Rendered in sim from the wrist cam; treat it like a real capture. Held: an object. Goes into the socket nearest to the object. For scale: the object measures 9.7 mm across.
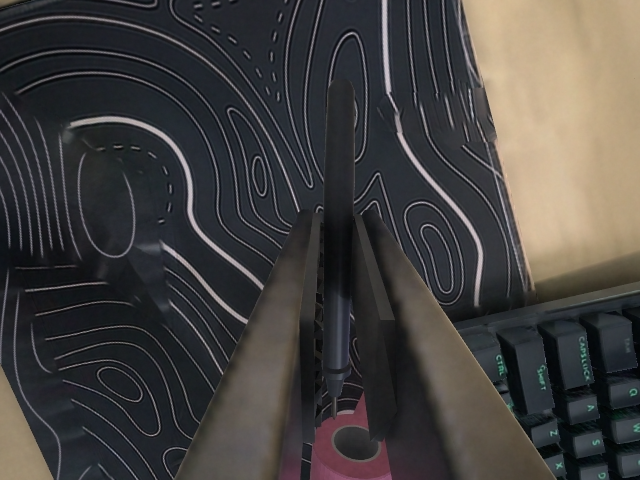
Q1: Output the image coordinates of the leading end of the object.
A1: (334, 420)
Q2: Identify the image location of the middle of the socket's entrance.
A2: (356, 442)
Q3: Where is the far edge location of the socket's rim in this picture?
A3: (356, 426)
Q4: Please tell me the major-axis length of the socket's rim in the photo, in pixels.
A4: 45 px
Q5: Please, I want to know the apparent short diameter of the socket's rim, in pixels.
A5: 32 px
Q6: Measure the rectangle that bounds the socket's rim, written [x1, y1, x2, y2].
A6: [334, 426, 378, 459]
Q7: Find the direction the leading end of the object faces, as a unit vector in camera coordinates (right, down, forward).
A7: [-0.01, 0.98, 0.21]
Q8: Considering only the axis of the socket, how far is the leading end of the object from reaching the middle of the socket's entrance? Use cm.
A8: 1.33 cm
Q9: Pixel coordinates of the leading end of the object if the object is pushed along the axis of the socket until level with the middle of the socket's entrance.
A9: (331, 458)
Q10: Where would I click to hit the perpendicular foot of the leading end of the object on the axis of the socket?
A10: (359, 406)
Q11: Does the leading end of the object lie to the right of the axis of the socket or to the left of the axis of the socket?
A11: left
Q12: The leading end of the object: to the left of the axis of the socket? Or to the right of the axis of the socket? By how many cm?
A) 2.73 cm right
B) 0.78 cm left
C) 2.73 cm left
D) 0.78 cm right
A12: B
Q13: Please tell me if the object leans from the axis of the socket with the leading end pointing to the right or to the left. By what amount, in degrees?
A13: right, 3 degrees
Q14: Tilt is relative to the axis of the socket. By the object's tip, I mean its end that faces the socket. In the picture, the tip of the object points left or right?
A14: right
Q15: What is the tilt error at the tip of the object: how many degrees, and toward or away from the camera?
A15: 6° away from the camera
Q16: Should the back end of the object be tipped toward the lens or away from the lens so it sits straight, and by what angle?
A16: Away from the lens, 6°
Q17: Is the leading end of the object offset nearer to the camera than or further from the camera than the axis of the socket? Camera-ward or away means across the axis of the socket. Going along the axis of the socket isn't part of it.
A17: nearer
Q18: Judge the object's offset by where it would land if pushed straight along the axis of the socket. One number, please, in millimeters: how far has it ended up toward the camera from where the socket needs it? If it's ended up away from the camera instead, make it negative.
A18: +8.9 mm
